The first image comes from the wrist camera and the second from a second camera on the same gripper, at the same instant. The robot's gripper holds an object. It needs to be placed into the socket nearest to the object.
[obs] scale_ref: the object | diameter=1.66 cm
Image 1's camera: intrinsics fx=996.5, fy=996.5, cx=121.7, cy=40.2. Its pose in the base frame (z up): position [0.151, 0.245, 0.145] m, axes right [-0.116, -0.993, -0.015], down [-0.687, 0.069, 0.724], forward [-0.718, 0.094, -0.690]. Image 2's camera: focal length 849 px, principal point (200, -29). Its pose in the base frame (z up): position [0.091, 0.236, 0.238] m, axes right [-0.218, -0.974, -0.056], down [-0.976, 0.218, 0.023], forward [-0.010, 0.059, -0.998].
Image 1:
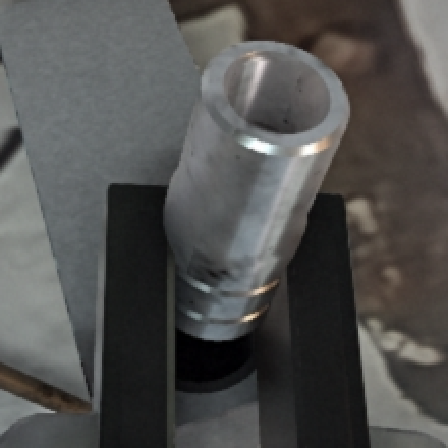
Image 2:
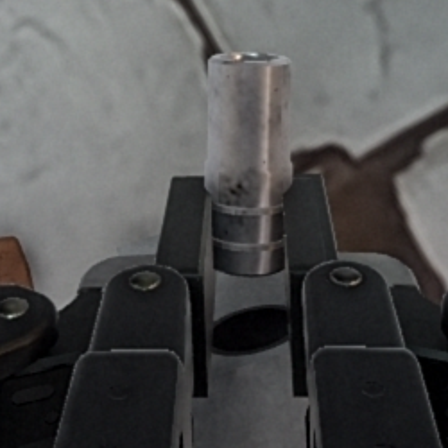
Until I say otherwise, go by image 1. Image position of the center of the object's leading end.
(209, 284)

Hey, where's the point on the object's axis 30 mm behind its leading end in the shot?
(258, 144)

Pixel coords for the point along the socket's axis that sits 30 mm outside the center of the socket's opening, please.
(184, 203)

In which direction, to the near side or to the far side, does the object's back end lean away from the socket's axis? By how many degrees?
near side, 1°

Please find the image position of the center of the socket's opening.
(199, 323)

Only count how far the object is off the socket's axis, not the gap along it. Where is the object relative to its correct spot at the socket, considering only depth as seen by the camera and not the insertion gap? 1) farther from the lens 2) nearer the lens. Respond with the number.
2

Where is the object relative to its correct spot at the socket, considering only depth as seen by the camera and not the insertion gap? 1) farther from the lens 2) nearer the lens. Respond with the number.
2

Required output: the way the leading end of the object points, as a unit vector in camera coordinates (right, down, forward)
[-0.11, 0.68, 0.72]

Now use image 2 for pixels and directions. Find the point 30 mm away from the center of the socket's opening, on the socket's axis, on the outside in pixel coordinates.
(218, 176)

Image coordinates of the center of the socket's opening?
(252, 328)

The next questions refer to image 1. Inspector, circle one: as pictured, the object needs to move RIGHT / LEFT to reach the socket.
Left

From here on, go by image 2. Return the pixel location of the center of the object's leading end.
(247, 262)

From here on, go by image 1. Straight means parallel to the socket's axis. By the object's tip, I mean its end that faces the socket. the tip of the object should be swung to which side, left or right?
right

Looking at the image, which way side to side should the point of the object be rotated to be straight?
Right

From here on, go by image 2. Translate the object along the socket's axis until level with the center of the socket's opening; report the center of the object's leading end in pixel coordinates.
(262, 330)

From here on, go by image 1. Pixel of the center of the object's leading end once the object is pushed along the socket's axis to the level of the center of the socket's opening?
(214, 332)

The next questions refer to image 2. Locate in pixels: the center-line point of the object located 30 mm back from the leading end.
(249, 104)
